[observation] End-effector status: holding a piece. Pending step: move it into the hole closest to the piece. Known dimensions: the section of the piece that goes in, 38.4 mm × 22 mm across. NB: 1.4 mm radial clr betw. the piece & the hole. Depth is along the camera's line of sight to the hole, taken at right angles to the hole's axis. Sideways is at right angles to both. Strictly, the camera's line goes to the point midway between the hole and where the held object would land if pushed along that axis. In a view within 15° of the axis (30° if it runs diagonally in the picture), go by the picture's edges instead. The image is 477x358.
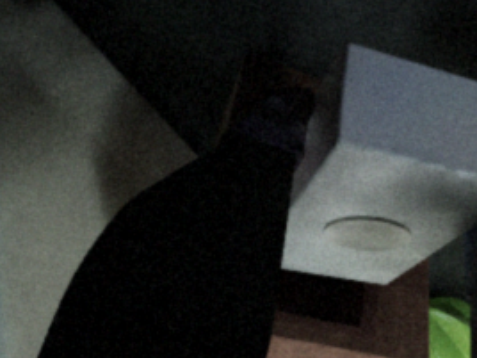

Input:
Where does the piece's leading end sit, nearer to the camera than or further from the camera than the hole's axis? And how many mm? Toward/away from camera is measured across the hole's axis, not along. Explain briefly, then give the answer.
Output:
Leading end at (324, 237), hole at (299, 274)
Gap along the axis ≈ 17.1 mm
Pushed straight in, it lands at (304, 265)
Its miss has a component of 10.8 px further from the camera
Scale that way ≈ 2.94 px/mm
Offset = 10.8 / 2.94 = 3.7 mm
So: 3.7 mm further

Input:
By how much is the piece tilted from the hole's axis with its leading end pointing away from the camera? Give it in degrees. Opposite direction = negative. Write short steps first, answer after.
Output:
Leading end at (324, 237)
50 mm back along its center line: (394, 164)
If it were straight, that would be at (403, 127)
The difference has a component of 31.4 px nearer to the camera
At about 3.13 px/mm, that's 31.4 / 3.13 = 10.0 mm
Its tail end leans asin(10.0 / 50) = 12° that way, so its leading end points further from the camera
So: 12

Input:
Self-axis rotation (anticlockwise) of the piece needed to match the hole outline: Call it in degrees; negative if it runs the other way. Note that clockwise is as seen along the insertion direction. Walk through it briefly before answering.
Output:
Across its leading end, its midline runs from (255, 225) to (388, 248)
Matched to the hole, that would run from (256, 220) to (388, 253)
So it's rolled about 4° anticlockwise
So: -4

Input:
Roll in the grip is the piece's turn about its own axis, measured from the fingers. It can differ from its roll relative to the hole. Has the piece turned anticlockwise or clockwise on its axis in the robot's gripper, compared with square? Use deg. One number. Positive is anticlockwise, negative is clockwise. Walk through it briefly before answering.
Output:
Across its leading end, its midline runs from (255, 225) to (388, 248)
Square in the fingers, that would run from (257, 216) to (387, 256)
So it's rolled about 7° anticlockwise
So: 7

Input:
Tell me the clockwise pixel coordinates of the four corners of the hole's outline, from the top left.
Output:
(236, 221), (366, 255), (361, 328), (219, 298)

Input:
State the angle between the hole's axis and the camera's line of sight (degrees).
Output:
32
